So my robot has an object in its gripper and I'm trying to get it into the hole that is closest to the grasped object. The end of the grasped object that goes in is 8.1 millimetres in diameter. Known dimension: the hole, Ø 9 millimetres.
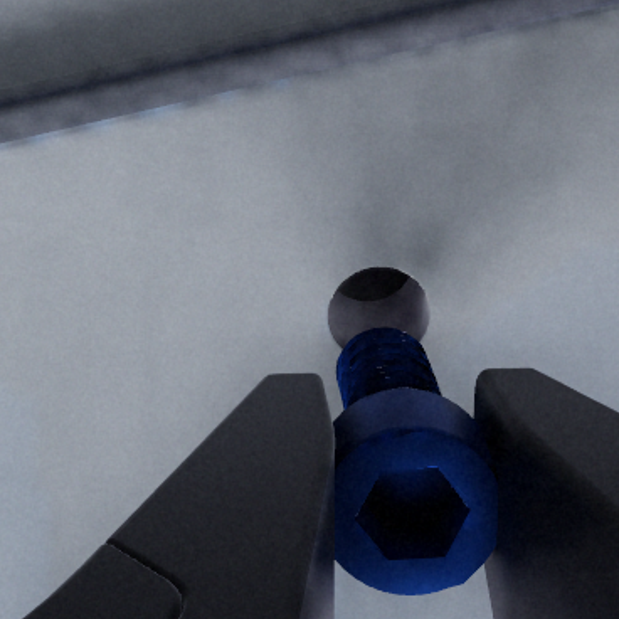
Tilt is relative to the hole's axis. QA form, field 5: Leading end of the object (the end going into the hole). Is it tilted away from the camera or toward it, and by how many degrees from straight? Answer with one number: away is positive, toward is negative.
5°
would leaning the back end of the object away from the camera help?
yes
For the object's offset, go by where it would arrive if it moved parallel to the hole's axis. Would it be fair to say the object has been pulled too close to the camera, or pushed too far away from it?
pushed
